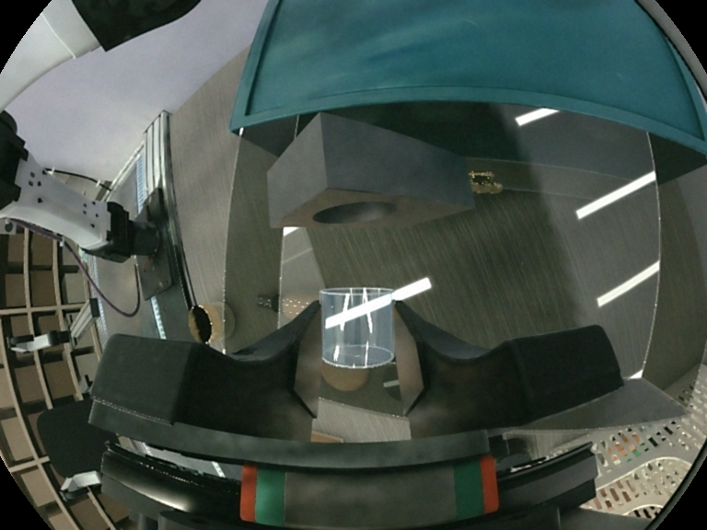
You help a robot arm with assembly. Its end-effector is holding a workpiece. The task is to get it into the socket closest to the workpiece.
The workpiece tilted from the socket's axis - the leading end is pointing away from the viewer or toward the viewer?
Toward
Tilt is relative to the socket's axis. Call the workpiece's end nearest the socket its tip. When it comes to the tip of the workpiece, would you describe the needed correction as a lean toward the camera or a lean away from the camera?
Away
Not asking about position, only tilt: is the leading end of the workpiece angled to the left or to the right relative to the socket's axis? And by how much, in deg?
Right, 7 degrees
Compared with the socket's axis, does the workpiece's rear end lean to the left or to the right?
Left
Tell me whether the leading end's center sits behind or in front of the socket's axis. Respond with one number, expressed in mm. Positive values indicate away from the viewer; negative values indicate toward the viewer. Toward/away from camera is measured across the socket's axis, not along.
10.5
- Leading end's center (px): [357, 290]
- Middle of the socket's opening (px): [355, 213]
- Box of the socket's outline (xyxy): [312, 201, 398, 223]
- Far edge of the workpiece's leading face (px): [357, 287]
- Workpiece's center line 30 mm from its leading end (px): [357, 347]
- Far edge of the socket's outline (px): [355, 222]
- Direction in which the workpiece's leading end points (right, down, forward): [0.00, -1.00, 0.01]
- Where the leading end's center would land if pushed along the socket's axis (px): [348, 219]
